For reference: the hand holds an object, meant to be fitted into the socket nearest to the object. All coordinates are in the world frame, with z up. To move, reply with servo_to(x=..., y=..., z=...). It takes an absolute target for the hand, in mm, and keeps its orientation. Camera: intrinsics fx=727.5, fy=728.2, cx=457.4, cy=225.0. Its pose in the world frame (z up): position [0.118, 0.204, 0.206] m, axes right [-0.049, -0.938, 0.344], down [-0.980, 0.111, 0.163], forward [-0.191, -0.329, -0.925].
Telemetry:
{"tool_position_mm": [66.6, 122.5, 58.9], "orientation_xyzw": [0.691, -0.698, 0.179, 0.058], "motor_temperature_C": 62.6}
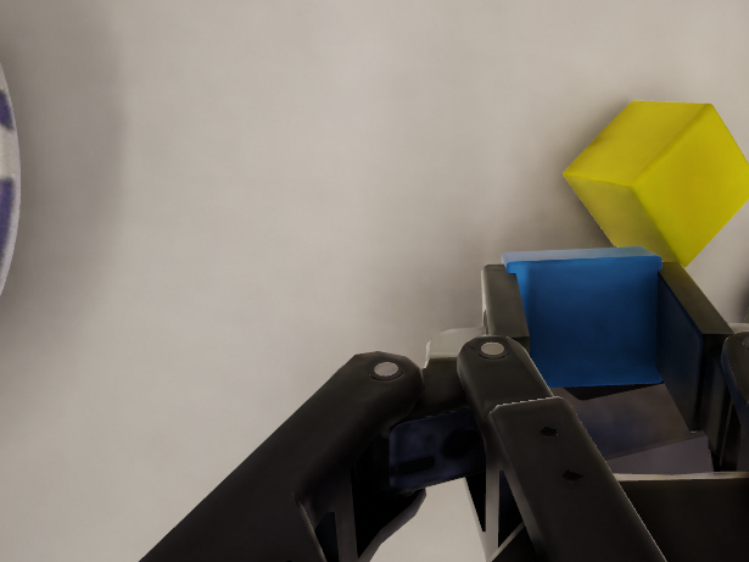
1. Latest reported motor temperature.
62.6 C

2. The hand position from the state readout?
[66.6, 122.5, 58.9]

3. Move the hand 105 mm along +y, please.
servo_to(x=66.6, y=227.5, z=58.9)
